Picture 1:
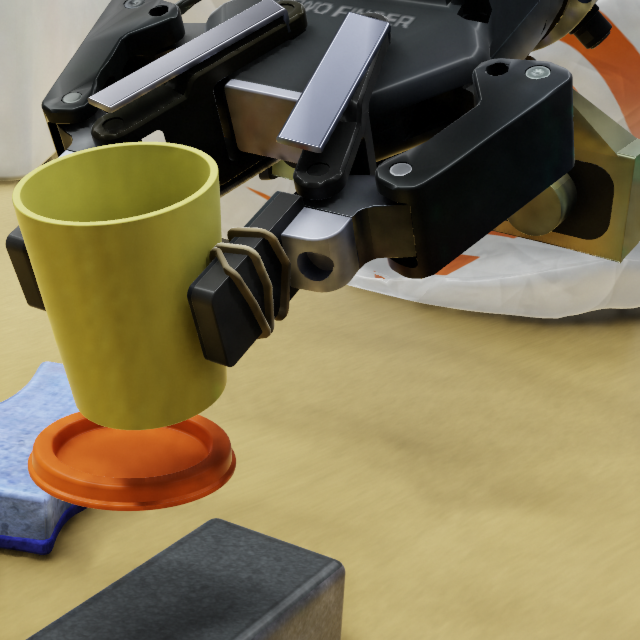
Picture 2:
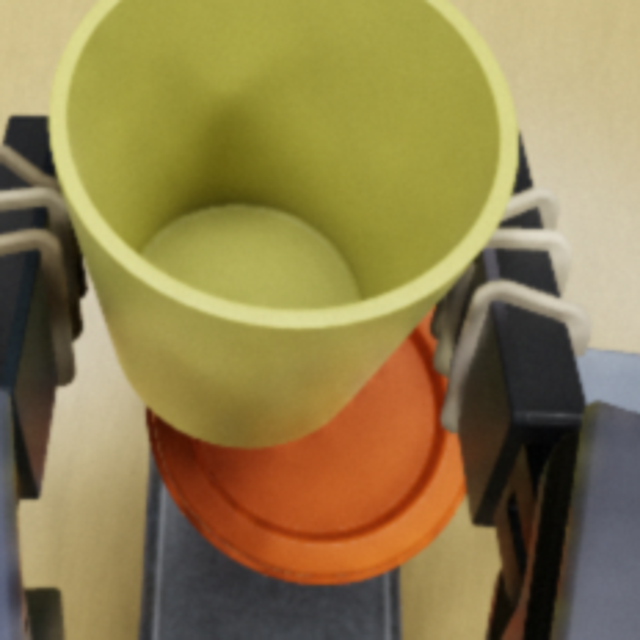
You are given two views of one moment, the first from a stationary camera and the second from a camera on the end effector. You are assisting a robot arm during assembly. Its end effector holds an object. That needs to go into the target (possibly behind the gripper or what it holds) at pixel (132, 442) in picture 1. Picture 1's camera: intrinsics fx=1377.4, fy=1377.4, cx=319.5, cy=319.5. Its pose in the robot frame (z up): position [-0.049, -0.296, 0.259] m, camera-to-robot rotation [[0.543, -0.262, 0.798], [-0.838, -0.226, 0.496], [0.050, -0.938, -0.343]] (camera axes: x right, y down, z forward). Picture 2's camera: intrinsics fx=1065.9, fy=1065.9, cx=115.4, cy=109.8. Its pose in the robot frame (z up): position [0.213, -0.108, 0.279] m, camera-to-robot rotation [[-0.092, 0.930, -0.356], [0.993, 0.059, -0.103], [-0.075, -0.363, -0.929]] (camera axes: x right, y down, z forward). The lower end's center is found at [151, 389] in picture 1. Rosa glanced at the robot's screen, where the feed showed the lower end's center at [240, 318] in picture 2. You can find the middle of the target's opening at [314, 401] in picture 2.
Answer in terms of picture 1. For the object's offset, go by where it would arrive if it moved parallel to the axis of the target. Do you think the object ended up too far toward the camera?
Yes

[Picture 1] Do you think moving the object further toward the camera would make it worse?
Yes

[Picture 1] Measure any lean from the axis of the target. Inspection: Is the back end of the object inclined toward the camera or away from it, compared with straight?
The back end is inclined 8.1° toward the camera.

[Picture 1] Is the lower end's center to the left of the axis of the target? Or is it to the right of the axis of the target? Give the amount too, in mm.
4 mm right

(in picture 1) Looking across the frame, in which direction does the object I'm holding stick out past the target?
To the right.

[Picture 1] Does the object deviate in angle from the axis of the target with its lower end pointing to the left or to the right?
right
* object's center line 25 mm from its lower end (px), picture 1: [135, 296]
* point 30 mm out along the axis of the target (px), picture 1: [133, 330]
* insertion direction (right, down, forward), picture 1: [-0.05, 0.94, 0.34]
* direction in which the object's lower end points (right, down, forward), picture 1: [0.09, 0.87, 0.49]
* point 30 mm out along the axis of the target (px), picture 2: [337, 375]
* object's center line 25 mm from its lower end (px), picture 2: [255, 239]
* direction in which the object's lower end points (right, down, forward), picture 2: [0.03, 0.55, 0.84]
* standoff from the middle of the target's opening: 20 mm
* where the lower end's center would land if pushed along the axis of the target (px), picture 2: [235, 342]
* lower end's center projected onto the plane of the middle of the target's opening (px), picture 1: [150, 467]
